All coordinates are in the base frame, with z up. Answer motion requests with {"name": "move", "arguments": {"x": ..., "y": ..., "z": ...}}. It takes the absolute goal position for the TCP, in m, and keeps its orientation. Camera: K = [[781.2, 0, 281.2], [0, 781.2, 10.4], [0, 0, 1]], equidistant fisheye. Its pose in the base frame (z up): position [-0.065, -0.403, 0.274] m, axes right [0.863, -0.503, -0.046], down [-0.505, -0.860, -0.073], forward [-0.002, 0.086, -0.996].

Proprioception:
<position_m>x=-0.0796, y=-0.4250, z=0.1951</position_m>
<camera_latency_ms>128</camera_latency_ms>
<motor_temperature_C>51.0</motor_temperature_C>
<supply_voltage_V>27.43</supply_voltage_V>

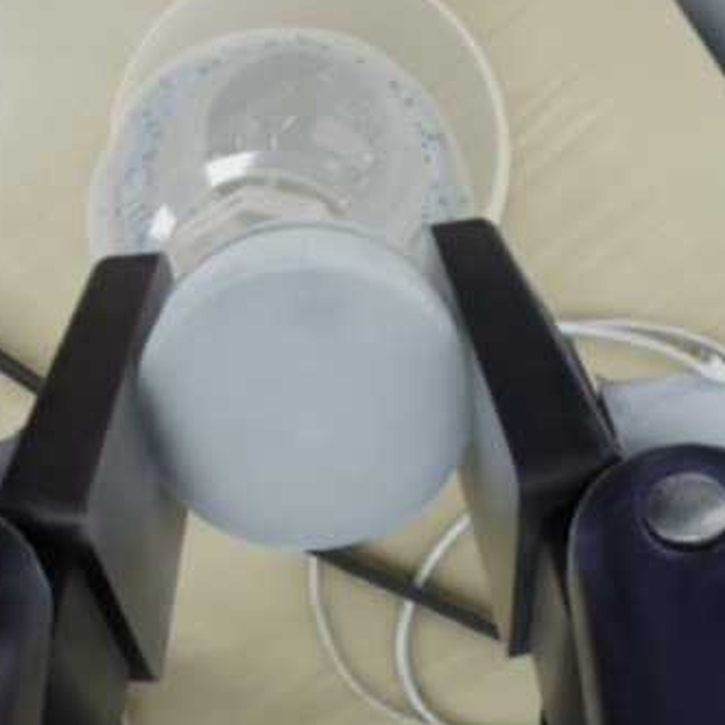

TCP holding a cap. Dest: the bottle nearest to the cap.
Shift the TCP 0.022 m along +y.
{"name": "move", "arguments": {"x": -0.0796, "y": -0.4030, "z": 0.1951}}

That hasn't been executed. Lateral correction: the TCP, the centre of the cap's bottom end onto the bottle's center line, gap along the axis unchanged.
{"name": "move", "arguments": {"x": -0.0829, "y": -0.4204, "z": 0.1951}}
